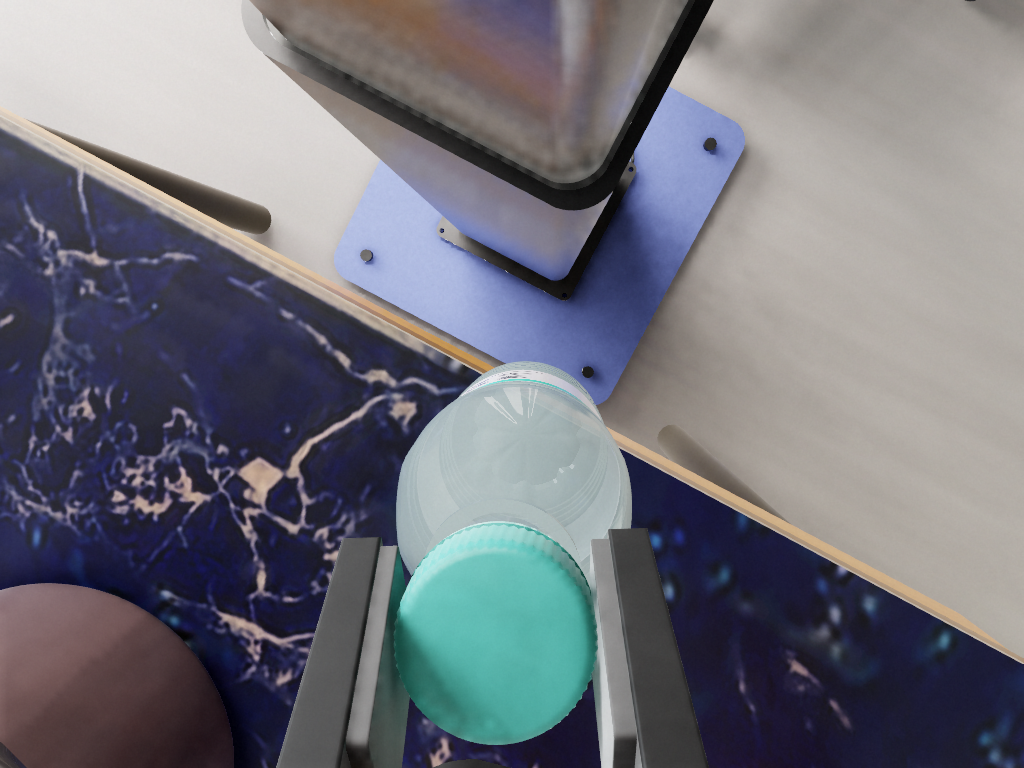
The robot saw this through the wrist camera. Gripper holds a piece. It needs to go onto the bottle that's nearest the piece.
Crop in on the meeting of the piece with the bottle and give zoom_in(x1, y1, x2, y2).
zoom_in(320, 458, 630, 768)
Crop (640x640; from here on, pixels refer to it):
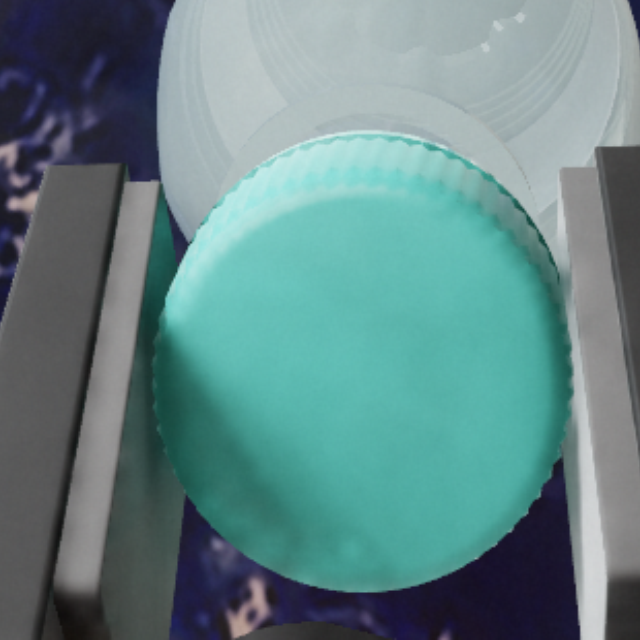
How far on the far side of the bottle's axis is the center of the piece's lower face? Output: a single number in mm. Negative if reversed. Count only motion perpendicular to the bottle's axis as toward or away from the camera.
+0.5
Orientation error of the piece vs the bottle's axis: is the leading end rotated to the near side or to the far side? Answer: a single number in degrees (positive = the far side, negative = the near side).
+6.3
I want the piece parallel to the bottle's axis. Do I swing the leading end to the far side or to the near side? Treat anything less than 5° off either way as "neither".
near side
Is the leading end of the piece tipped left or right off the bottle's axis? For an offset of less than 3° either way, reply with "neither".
neither
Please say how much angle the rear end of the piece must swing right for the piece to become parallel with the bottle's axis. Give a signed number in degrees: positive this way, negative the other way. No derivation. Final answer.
-0.5
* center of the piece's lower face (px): (369, 325)
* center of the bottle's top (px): (374, 250)
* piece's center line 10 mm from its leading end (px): (364, 359)
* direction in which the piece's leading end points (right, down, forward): [0.02, 0.02, 1.00]
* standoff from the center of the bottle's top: 17.2 mm
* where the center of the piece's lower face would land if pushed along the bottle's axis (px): (380, 256)
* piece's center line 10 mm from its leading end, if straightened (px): (361, 373)
